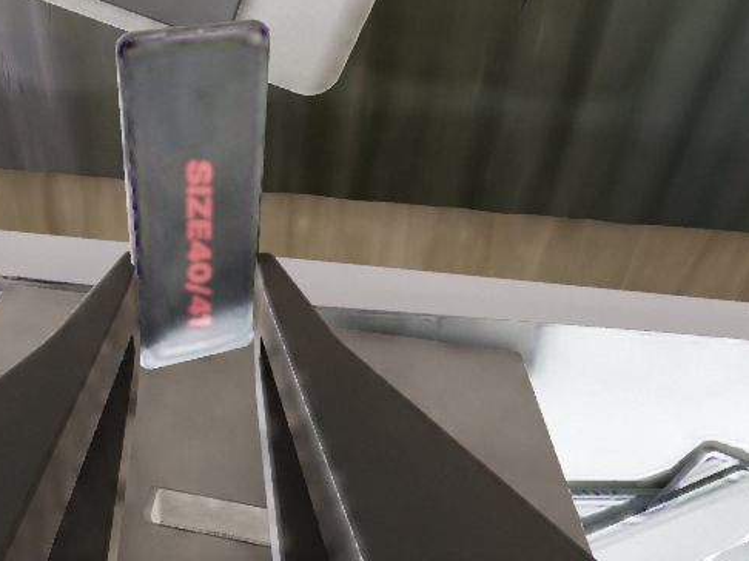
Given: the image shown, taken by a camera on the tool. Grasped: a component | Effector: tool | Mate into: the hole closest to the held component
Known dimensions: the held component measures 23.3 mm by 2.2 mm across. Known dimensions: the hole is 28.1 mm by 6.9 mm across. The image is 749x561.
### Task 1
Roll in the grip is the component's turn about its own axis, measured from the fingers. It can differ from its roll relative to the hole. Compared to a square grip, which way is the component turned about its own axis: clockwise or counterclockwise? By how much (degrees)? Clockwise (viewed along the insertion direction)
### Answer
17 deg counterclockwise

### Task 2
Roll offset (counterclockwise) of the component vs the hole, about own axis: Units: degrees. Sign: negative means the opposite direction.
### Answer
27

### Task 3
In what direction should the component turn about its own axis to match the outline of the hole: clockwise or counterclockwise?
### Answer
clockwise

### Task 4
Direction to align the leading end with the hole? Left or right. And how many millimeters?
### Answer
4.4 mm right

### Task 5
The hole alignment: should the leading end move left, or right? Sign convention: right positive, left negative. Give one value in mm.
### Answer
4.4

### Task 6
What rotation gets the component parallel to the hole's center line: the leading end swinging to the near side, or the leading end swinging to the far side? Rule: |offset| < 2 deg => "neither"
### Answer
neither

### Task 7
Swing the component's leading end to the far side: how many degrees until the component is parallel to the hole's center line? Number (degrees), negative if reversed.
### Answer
-1

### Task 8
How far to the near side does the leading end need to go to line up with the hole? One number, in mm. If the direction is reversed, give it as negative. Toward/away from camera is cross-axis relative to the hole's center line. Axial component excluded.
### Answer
12.0

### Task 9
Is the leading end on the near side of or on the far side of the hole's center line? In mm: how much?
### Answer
12.0 mm to the far side
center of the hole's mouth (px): (220, 517)
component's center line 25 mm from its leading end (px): (197, 256)
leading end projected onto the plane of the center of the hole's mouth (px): (199, 460)
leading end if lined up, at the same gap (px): (221, 408)
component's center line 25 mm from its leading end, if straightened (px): (196, 254)
